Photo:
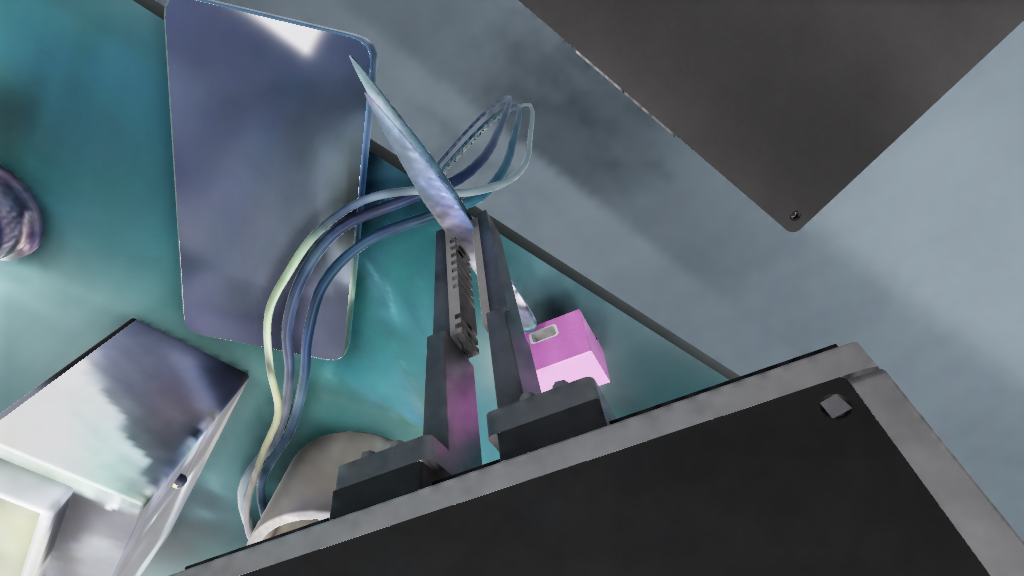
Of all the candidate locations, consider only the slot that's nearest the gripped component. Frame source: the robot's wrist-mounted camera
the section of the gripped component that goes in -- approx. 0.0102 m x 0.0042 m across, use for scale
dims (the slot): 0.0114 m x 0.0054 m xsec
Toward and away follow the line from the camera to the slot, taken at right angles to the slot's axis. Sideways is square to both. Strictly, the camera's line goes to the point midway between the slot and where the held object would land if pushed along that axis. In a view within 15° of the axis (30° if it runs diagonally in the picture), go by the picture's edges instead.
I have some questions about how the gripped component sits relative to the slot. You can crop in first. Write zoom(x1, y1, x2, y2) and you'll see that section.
zoom(480, 280, 580, 380)
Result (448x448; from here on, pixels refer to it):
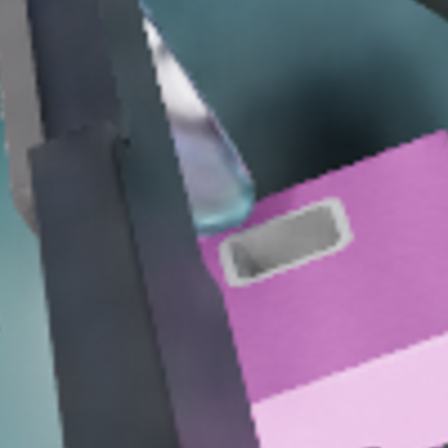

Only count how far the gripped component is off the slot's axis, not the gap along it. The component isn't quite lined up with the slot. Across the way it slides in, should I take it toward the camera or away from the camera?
toward

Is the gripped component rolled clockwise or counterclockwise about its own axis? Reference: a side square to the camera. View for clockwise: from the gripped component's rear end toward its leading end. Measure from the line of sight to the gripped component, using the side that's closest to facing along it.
Clockwise

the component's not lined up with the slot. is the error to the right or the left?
to the left

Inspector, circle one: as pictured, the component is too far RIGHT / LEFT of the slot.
Left

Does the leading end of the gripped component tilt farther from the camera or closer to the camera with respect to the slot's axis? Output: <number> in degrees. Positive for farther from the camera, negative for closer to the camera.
-2
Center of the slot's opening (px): [284, 242]
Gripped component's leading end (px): [223, 220]
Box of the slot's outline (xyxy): [228, 201, 341, 283]
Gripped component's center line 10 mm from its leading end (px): [185, 164]
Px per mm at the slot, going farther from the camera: 7.8
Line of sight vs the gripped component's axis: 41 degrees
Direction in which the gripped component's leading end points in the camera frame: [0.40, 0.60, 0.69]
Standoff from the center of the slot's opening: 1.9 mm
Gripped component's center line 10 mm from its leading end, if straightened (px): [185, 167]
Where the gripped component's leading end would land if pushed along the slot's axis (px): [230, 230]
